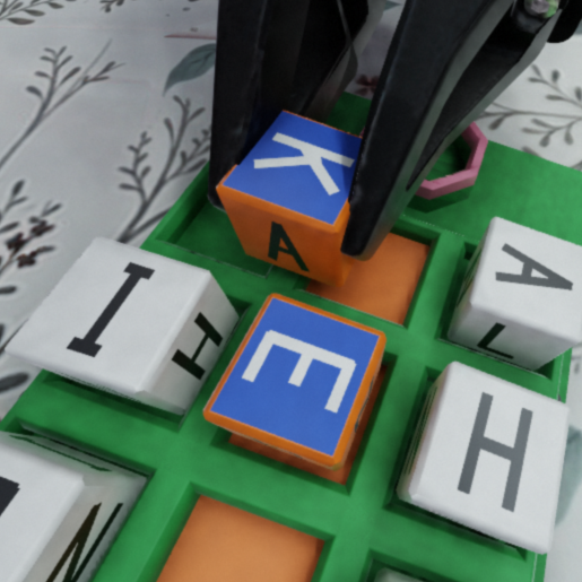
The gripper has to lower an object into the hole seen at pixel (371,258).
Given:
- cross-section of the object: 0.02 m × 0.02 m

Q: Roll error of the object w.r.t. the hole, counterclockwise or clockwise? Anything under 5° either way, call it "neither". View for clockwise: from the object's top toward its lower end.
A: neither
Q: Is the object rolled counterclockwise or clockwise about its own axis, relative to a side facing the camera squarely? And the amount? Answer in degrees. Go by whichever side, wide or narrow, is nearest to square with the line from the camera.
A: clockwise, 33°
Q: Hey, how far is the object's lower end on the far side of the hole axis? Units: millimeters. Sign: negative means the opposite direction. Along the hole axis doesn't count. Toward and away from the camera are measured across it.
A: +3.7
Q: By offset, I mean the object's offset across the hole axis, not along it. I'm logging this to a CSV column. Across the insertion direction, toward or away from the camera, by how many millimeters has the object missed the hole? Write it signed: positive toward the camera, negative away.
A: -3.7
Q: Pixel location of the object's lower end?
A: (315, 231)
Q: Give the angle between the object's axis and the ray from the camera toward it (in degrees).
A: 33°
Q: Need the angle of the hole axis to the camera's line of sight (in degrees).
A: 29°
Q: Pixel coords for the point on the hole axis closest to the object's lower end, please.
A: (372, 246)
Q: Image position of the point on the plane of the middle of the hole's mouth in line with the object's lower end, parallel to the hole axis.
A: (317, 245)
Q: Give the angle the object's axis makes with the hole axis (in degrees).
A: 1°
